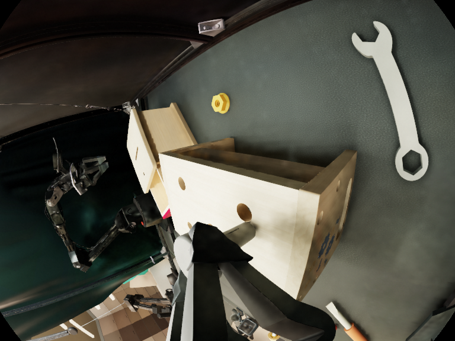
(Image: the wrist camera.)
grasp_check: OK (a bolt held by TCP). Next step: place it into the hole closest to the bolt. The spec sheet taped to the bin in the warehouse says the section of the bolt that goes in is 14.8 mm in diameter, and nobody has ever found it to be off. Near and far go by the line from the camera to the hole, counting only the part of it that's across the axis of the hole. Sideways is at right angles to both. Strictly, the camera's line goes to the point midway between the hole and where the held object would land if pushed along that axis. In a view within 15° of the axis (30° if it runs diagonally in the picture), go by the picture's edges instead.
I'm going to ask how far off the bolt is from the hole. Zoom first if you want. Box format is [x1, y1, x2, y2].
[190, 170, 290, 270]
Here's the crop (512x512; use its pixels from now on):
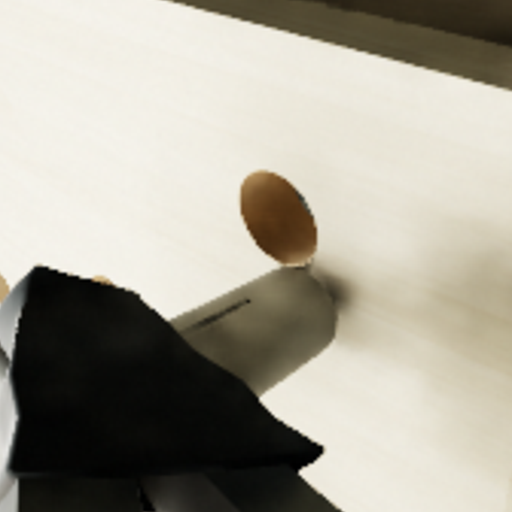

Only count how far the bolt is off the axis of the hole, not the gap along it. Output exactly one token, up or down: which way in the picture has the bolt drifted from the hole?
down

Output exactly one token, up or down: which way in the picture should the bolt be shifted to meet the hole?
up

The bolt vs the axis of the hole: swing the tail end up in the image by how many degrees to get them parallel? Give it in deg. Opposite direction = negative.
-3

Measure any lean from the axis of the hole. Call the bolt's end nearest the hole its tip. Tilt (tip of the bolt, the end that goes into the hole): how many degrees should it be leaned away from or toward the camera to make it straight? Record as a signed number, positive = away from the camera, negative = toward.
-9°
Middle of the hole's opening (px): (277,219)
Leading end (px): (298,310)
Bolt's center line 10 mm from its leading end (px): (254,336)
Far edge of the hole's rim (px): (251,237)
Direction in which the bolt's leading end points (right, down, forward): [0.68, -0.13, 0.72]
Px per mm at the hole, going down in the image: 6.7
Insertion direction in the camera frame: [0.73, -0.27, 0.63]
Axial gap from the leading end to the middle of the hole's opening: 3.1 mm
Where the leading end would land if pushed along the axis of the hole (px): (311,301)
